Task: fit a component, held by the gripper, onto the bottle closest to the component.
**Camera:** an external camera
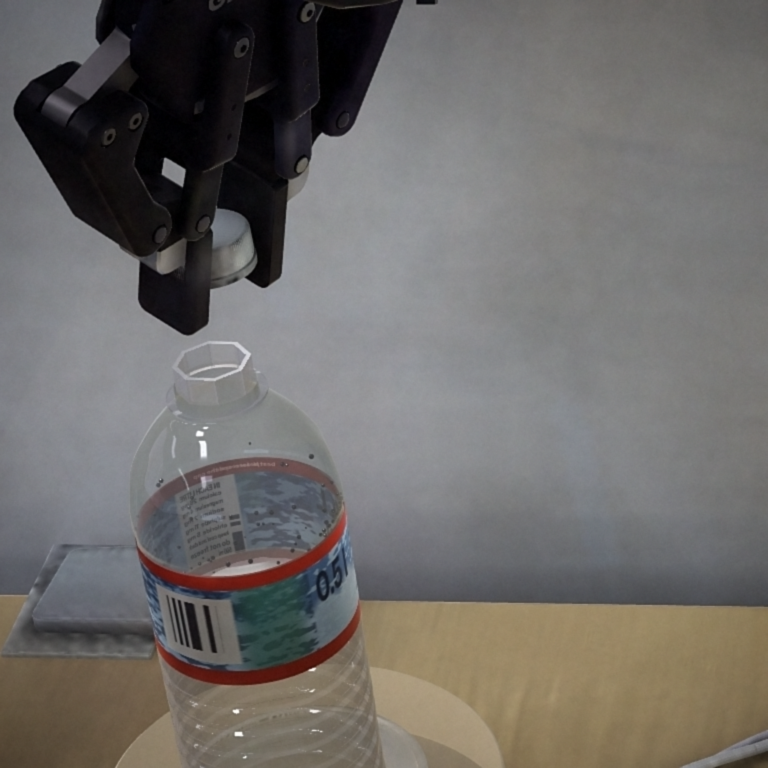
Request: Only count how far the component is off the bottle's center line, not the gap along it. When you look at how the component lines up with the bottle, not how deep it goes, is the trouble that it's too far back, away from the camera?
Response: Yes

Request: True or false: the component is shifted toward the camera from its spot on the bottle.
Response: False

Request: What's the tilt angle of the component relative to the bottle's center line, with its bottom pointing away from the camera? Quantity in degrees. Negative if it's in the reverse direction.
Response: -1

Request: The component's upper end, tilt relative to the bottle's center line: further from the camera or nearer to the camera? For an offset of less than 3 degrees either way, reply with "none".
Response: none

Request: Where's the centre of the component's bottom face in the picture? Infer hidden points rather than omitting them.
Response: (208, 266)

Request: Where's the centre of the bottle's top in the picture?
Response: (211, 360)

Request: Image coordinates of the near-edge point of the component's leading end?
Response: (212, 289)

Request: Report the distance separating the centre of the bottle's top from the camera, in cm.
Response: 86.1 cm

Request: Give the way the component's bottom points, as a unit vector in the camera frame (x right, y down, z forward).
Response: [0.12, 0.85, 0.51]

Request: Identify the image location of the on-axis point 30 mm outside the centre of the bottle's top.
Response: (195, 272)

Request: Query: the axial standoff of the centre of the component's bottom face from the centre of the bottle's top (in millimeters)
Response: 28.2 mm

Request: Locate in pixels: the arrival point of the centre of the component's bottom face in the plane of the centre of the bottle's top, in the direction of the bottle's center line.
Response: (223, 349)

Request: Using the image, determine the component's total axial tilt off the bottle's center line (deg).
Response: 1 degree
